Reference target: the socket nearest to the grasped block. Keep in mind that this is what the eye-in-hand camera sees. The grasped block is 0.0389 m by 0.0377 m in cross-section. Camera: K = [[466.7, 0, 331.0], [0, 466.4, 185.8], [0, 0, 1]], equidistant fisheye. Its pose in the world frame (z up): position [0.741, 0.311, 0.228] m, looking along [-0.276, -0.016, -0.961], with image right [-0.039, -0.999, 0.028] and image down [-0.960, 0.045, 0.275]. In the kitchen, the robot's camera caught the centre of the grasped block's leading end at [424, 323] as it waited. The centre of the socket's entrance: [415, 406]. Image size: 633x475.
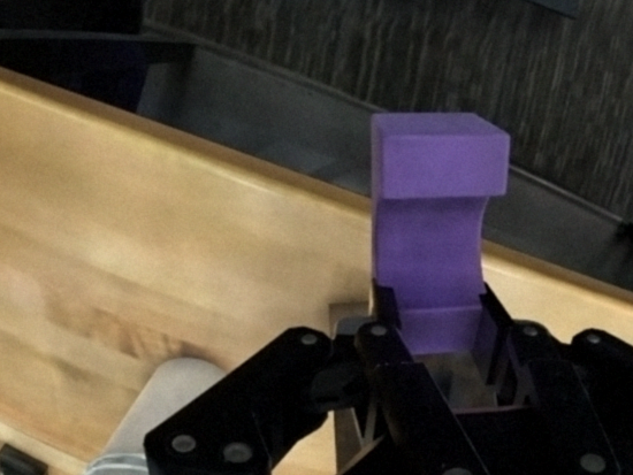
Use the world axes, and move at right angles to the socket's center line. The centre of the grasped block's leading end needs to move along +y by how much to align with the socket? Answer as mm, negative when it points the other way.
4.3
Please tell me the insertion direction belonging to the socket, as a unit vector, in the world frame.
[-1.00, 0.00, 0.00]
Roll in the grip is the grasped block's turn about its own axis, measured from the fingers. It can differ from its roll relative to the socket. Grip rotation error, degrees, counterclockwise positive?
+1.6°
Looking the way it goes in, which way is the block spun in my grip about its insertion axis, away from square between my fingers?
Counterclockwise
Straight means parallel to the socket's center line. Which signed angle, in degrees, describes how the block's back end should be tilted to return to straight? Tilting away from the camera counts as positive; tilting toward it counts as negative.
+1.8°
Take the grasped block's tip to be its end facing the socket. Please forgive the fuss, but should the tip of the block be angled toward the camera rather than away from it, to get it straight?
Yes
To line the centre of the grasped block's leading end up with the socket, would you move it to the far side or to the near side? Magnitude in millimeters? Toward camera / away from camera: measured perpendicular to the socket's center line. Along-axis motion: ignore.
14.1 mm to the near side
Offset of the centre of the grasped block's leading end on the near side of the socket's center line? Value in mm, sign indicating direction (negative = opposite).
-14.1
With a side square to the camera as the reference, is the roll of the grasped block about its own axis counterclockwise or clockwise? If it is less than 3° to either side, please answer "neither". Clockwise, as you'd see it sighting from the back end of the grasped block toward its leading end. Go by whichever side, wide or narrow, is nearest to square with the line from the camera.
counterclockwise
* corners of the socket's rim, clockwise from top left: [360, 378], [452, 369], [479, 436], [369, 449]
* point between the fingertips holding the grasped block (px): [426, 302]
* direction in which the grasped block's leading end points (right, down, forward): [0.03, 0.95, 0.31]
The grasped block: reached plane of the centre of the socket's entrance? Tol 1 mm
no
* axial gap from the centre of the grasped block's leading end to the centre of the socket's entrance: 30.1 mm
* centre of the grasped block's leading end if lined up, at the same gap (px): [420, 344]
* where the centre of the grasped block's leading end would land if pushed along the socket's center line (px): [420, 383]
